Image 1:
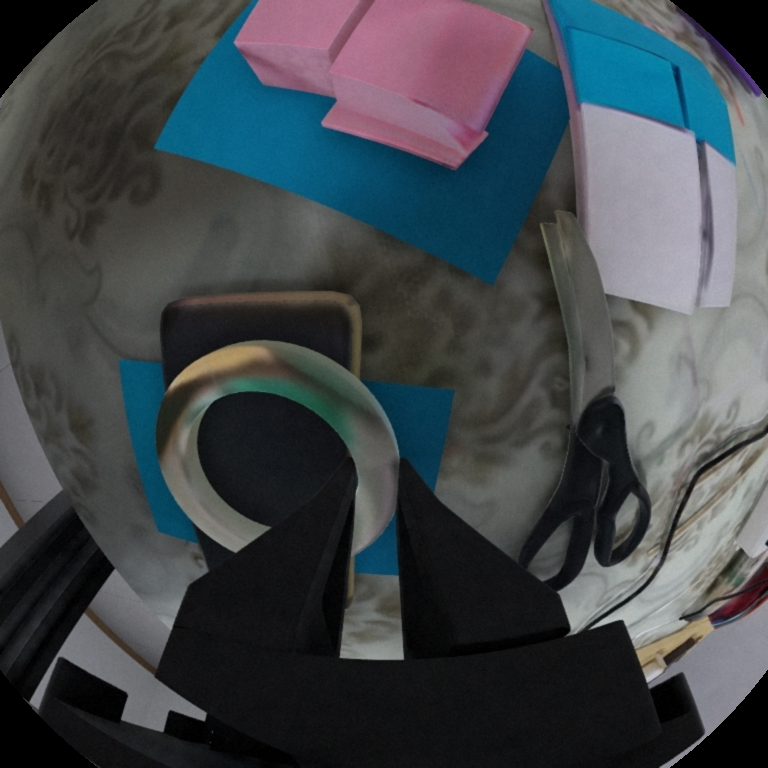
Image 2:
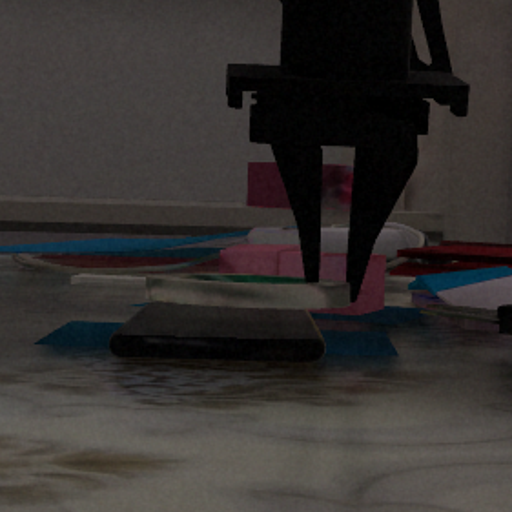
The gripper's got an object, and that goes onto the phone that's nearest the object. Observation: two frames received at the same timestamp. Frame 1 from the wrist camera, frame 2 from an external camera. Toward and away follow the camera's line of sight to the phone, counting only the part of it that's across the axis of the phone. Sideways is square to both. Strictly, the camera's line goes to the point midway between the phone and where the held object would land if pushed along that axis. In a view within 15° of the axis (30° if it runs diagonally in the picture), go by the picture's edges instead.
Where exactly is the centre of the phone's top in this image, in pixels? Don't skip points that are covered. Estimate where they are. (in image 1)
[257, 497]
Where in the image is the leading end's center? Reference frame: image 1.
[273, 465]
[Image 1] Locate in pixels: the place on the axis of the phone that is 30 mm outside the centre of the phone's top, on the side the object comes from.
[232, 546]
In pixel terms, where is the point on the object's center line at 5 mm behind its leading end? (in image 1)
[269, 472]
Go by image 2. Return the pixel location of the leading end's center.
[247, 300]
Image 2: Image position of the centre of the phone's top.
[221, 317]
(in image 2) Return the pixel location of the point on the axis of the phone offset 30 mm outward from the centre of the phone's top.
[224, 249]
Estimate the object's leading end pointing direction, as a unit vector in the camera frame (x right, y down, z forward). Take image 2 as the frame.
[-0.04, 1.00, 0.08]
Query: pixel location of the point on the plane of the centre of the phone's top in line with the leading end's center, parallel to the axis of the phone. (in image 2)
[247, 314]
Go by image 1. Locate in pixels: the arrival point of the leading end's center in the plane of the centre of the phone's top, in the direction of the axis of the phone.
[277, 457]
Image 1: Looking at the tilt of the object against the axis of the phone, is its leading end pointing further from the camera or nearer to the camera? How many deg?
further, 1°
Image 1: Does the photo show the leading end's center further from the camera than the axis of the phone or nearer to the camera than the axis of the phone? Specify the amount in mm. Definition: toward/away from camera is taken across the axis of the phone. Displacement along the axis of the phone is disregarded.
nearer, 25 mm
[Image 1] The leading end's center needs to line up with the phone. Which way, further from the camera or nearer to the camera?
further
